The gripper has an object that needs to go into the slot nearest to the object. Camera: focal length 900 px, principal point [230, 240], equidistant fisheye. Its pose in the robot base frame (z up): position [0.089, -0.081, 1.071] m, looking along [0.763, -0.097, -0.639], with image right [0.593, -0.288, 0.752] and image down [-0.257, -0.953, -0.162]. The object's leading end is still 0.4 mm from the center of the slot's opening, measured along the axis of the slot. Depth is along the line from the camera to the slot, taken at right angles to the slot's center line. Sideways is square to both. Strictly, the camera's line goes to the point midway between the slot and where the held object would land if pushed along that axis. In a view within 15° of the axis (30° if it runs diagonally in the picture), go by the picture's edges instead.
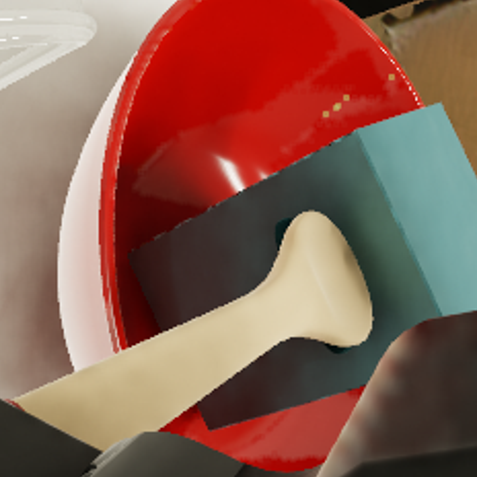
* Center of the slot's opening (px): [313, 286]
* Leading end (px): [352, 265]
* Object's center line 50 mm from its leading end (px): [267, 315]
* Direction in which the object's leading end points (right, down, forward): [0.42, -0.15, 0.90]
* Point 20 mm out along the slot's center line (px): [264, 314]
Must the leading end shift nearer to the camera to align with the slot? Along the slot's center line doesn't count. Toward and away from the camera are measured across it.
No
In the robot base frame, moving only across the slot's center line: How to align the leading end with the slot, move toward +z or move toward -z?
-z
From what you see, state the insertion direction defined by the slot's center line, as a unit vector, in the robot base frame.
[1.00, 0.00, 0.00]
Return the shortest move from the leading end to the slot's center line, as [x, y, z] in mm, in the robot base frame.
[0.0, -3.4, -12.2]
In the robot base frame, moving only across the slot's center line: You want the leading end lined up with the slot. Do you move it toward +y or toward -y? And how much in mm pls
-y, 3.4 mm
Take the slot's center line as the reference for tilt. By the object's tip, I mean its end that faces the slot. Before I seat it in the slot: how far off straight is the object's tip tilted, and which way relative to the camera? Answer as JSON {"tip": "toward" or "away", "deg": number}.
{"tip": "away", "deg": 14.2}
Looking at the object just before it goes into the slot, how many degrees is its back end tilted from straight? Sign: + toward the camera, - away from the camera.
+14.2°
